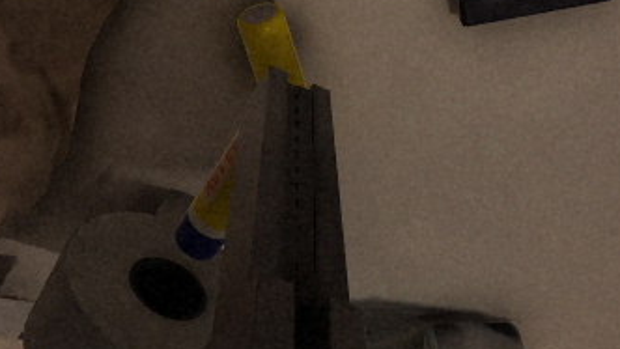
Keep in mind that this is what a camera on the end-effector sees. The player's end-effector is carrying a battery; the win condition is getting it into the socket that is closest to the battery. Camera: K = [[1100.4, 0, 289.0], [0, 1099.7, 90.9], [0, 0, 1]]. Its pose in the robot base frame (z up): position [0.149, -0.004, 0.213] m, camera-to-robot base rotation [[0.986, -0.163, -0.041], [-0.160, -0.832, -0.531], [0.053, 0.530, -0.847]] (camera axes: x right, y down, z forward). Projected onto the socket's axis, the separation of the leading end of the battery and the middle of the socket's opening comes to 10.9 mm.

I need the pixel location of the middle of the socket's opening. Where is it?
(168, 288)
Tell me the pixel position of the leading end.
(192, 247)
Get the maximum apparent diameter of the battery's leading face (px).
43
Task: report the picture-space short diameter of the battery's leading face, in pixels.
28
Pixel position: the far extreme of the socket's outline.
(180, 268)
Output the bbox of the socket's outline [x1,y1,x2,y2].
[133, 260, 202, 316]
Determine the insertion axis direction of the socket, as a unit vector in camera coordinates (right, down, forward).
[-0.46, 0.76, 0.45]
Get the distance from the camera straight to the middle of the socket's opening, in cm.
24.2 cm
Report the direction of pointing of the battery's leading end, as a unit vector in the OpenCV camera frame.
[-0.47, 0.72, 0.51]
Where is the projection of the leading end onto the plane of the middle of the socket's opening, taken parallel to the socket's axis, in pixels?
(170, 282)
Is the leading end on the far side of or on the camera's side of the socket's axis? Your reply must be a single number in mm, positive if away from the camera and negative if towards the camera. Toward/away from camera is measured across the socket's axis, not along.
2.0
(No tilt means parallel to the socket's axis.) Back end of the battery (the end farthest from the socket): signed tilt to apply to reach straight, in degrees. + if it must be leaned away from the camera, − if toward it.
4°
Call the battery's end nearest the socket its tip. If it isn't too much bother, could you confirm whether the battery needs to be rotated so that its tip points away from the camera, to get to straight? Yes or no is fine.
No
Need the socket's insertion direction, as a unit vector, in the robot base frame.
[-0.60, -0.80, 0.00]
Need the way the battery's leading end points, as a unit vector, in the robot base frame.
[-0.60, -0.79, -0.08]
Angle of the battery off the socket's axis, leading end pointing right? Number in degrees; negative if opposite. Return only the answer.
-2
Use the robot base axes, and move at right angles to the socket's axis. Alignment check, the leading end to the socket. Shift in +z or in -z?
+z
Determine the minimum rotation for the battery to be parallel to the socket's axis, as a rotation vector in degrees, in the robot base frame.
[-4, 3, 0]
